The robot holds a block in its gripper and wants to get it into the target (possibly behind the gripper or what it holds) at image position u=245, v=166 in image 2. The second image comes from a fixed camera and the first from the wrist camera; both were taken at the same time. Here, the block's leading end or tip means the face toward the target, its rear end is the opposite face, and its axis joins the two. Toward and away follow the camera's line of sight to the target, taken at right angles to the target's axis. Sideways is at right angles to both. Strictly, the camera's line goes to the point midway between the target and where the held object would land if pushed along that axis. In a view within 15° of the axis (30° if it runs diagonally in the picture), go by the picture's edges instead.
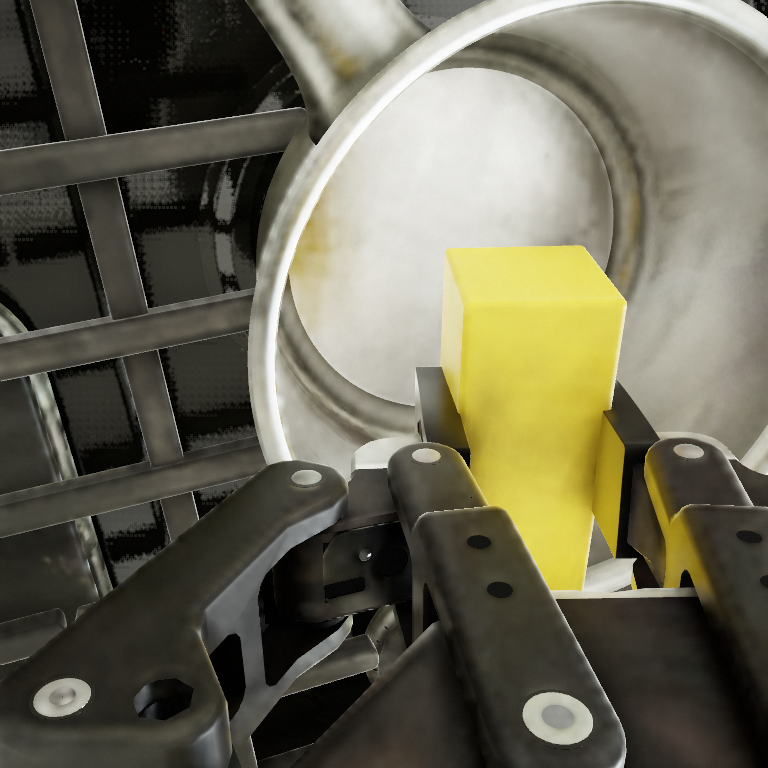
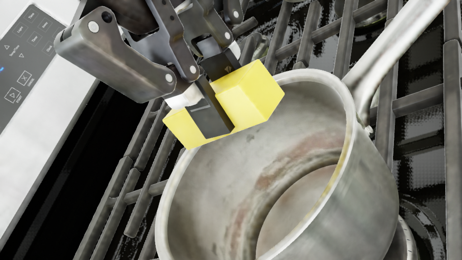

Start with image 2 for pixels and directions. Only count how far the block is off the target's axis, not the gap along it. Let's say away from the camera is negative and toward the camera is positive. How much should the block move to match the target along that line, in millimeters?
+22.6 mm

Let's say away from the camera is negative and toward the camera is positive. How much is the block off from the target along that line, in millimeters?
-22.6 mm

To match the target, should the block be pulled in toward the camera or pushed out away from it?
Pulled in

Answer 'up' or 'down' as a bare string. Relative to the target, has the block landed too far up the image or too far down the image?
up

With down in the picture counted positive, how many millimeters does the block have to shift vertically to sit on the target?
15.3 mm

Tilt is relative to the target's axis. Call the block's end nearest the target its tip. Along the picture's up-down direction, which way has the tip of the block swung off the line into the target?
Downward

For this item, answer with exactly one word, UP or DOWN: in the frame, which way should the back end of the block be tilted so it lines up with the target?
DOWN

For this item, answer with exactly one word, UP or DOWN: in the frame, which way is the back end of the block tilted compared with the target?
UP

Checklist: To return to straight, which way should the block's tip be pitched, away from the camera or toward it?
The tip should be pitched 10° away from the camera.

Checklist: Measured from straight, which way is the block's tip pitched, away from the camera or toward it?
The tip is pitched 10° toward the camera.
